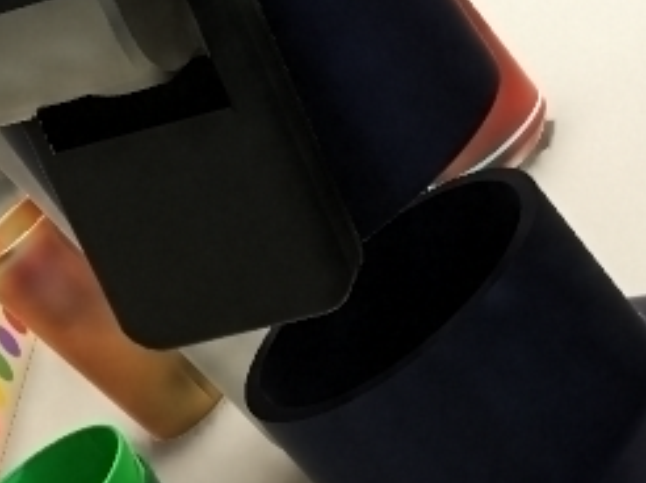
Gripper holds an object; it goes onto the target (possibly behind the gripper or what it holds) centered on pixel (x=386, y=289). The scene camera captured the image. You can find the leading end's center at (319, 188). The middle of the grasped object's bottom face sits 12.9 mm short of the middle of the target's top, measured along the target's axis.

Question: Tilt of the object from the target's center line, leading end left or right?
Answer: left
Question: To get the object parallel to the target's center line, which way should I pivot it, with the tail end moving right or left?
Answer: left
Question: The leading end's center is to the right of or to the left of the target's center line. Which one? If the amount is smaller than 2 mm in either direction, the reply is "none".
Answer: none
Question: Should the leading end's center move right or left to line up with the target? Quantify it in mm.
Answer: left, 1 mm
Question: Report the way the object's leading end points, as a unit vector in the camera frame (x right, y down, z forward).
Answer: [0.55, 0.78, 0.28]
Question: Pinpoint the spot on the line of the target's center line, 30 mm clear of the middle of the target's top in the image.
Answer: (196, 62)
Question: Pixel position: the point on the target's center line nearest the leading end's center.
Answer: (306, 194)
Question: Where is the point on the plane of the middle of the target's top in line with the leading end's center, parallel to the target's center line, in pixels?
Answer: (399, 284)
